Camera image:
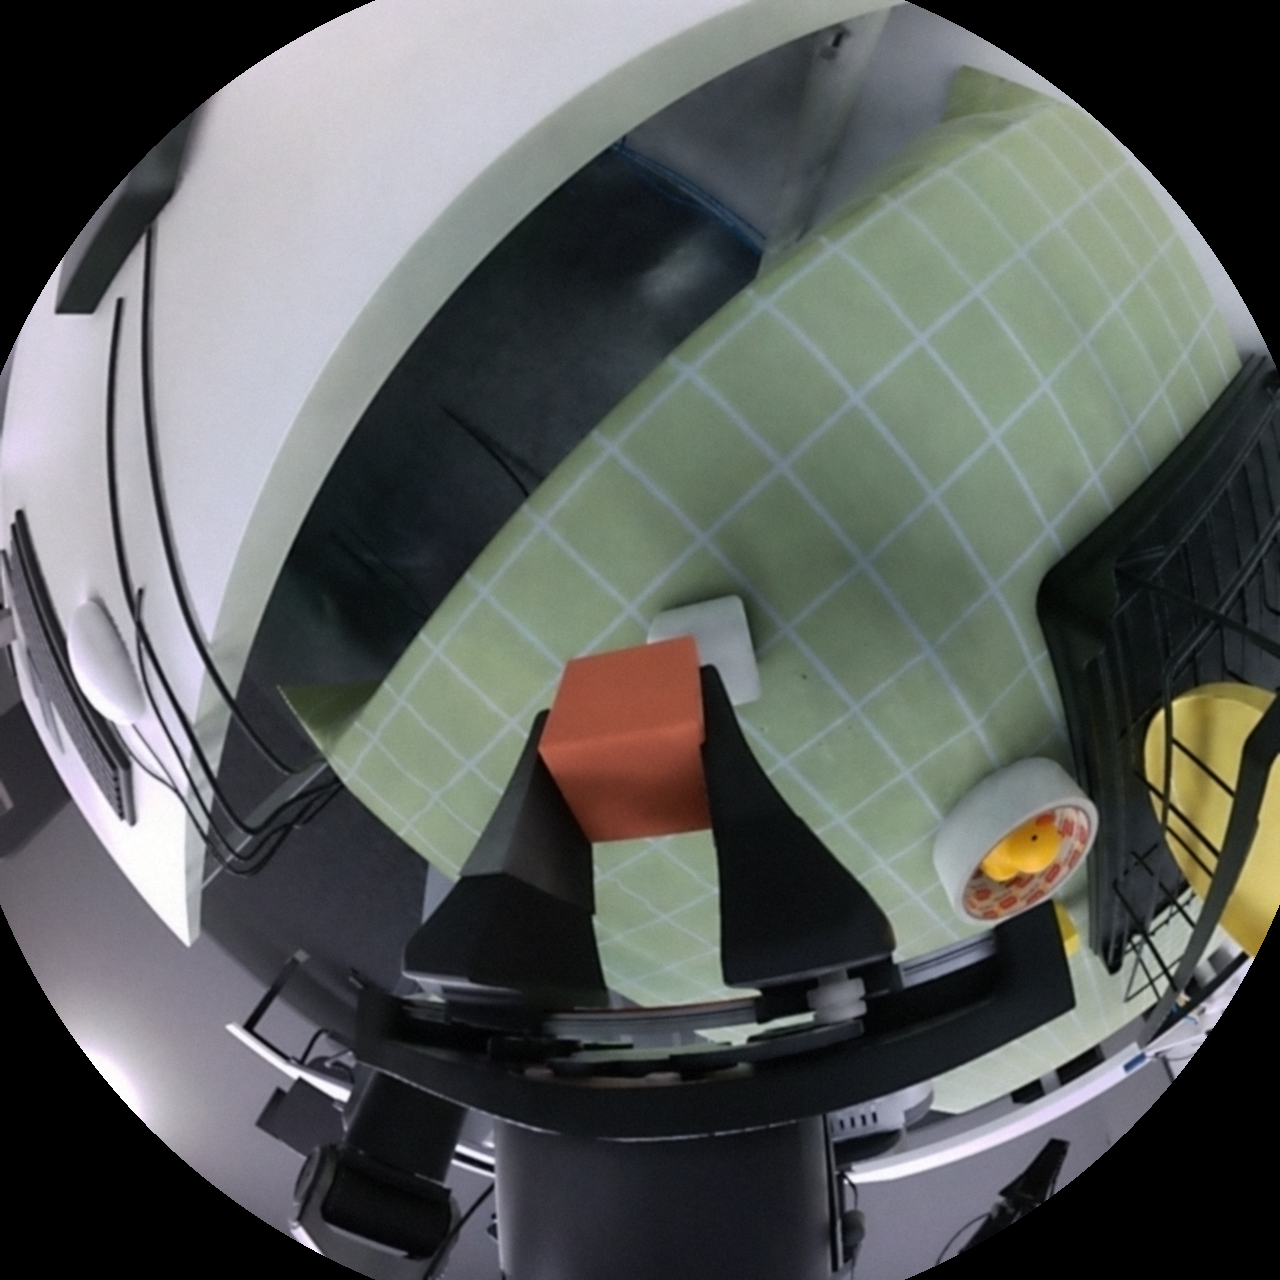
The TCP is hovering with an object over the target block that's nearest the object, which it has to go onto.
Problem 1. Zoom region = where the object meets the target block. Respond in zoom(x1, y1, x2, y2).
zoom(460, 500, 830, 870)
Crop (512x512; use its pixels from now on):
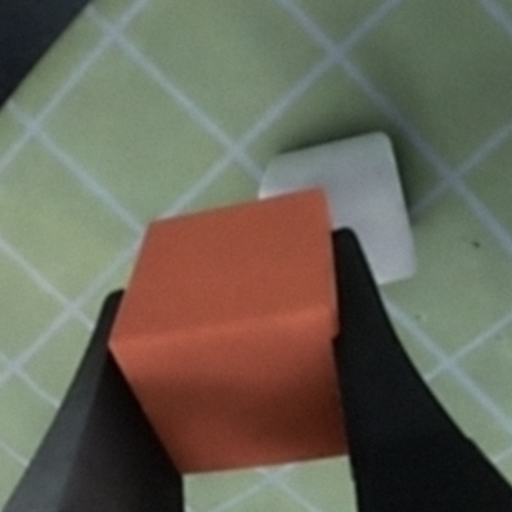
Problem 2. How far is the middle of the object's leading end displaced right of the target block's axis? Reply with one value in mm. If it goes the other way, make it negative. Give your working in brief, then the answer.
Leading end at x=256, y=274, target block at x=339, y=235
Gap along the axis ≈ 28.4 mm
Pushed straight on, it lands at x=271, y=220
Its miss has a component of 68.9 px left
Scale that way ≈ 4.13 px/mm
Offset = 68.9 / 4.13 = 16.7 mm
Final answer: -16.7
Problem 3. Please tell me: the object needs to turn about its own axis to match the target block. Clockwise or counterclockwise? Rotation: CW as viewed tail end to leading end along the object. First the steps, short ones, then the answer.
Across its leading end, its midline runs from x=175, y=288 to x=342, y=258
Matched to the target block, that would run from x=176, y=290 to x=341, y=255
So it's rolled about 2° clockwise
Final answer: counterclockwise
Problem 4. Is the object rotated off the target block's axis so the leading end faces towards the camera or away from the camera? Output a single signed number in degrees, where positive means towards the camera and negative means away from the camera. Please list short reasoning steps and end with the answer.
If it were straight, the object would be seen about 28° from end-on
It's seen about 37° from end-on
Its tail end leans 37 - 28 = 9° away from the camera, so its leading end points towards the camera
Final answer: 9
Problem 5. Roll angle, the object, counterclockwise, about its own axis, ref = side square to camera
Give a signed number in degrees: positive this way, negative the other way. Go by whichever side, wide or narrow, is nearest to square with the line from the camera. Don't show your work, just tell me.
18
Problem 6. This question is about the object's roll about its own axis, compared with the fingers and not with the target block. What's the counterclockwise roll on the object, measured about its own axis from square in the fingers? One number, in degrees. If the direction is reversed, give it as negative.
-6
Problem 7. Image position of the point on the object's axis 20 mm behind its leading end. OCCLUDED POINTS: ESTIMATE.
x=251, y=341
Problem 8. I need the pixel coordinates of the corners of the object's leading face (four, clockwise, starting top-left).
x=146, y=219, x=324, y=183, x=357, y=322, x=200, y=348
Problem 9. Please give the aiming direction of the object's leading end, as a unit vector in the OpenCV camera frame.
[0.05, -0.50, 0.86]
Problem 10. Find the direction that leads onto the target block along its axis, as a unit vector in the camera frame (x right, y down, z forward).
[0.14, -0.34, 0.93]
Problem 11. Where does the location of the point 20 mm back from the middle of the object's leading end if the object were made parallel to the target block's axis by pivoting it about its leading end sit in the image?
x=242, y=325
